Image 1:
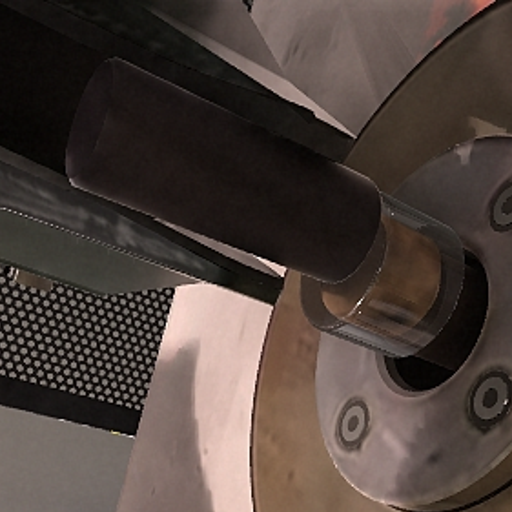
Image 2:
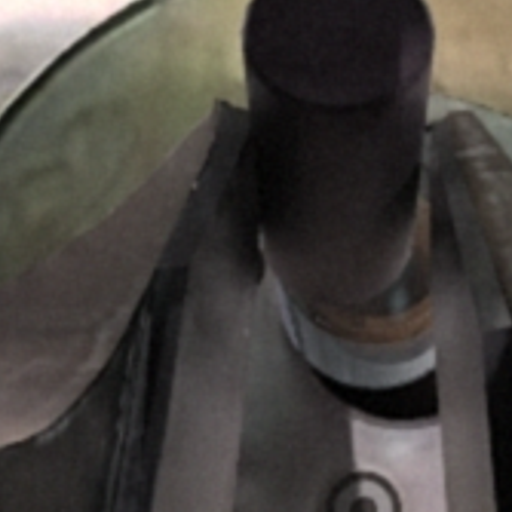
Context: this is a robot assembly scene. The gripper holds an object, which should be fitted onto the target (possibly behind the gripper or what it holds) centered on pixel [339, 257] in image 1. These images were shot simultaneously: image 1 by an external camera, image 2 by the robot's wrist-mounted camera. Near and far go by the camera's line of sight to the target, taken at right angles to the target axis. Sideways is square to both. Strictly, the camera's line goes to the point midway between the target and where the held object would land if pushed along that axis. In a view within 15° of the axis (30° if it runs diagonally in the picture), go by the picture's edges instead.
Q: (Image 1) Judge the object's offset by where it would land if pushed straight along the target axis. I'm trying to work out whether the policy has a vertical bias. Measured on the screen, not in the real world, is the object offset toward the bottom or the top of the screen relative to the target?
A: Top
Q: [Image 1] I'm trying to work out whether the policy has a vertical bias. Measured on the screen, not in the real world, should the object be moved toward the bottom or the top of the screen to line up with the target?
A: Bottom
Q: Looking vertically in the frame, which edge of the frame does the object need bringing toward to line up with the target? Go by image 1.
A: The bottom edge
